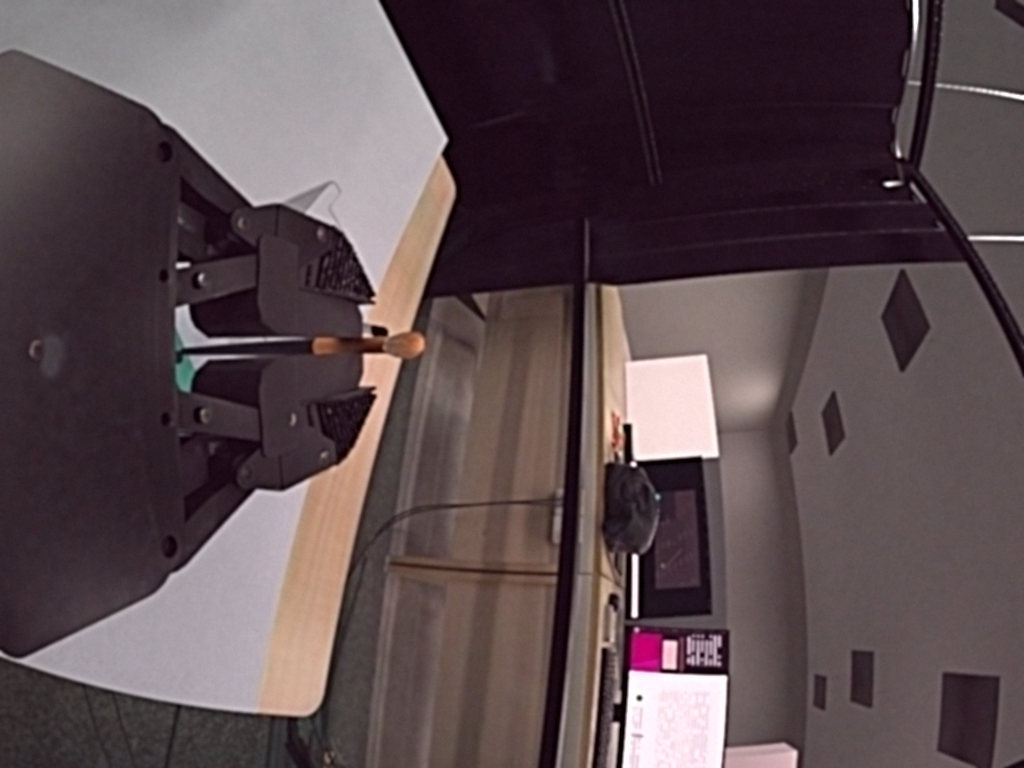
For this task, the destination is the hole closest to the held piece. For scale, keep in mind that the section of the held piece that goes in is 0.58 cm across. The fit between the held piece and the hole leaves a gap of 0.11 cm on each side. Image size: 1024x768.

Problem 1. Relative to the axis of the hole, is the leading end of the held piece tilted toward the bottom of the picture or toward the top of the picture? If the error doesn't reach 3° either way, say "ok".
Up
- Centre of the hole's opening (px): x=177, y=357
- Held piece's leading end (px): x=181, y=351
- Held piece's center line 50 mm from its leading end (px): x=232, y=349
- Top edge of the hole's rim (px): x=176, y=350
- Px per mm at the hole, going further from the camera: 1.4
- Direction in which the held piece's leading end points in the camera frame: [-0.95, -0.02, 0.30]
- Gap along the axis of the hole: 5.0 mm
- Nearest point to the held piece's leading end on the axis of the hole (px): x=182, y=356
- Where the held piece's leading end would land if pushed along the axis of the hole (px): x=177, y=352
